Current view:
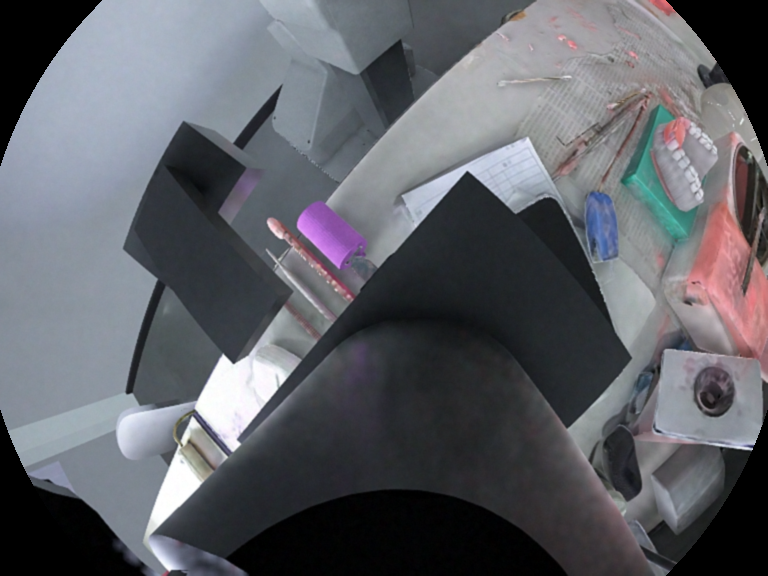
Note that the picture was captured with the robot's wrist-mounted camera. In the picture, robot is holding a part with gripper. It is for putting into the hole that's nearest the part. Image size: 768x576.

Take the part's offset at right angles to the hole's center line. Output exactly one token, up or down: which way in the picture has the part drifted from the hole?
down

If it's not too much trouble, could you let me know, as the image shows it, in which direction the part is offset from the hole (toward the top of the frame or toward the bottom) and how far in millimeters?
Toward the bottom of the frame, 1.6 mm
